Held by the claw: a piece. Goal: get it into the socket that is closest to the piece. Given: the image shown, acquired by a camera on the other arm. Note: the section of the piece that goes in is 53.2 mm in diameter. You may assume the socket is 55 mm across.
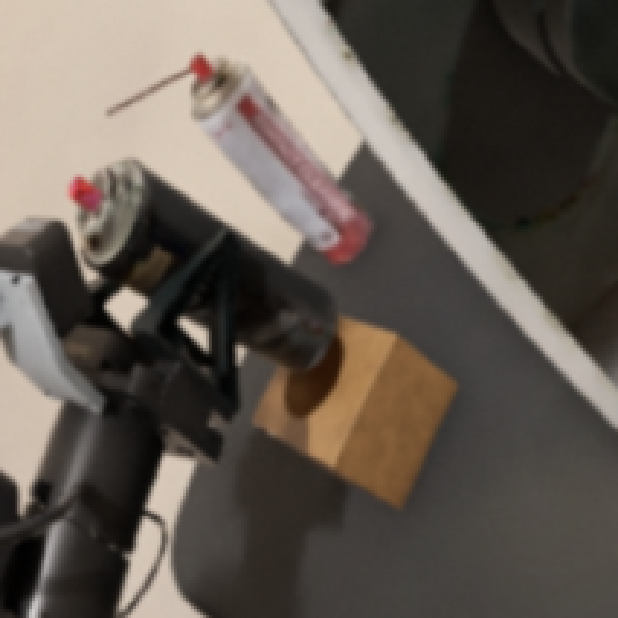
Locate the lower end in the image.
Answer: [304, 327]
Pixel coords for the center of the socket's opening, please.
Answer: [313, 374]
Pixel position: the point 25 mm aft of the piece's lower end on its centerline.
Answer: [279, 313]
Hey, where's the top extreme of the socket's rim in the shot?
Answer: [337, 334]
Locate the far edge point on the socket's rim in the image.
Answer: [295, 359]
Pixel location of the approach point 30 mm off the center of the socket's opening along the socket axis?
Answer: [278, 346]
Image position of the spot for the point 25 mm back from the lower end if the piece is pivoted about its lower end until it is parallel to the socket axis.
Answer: [276, 303]
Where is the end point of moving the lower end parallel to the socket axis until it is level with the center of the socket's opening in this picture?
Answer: [316, 336]
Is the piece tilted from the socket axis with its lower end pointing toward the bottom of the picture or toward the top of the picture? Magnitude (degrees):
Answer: 9° up
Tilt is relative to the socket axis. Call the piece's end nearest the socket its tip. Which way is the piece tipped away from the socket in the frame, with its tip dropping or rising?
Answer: rising
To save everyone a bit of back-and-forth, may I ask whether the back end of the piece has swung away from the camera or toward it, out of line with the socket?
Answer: Toward
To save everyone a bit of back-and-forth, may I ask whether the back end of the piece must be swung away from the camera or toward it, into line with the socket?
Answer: Away
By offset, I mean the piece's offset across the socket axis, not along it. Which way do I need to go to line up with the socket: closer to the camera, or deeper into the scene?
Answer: Closer to the camera.
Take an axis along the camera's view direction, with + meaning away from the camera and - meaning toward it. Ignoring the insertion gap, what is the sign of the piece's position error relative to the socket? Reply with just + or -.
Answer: +
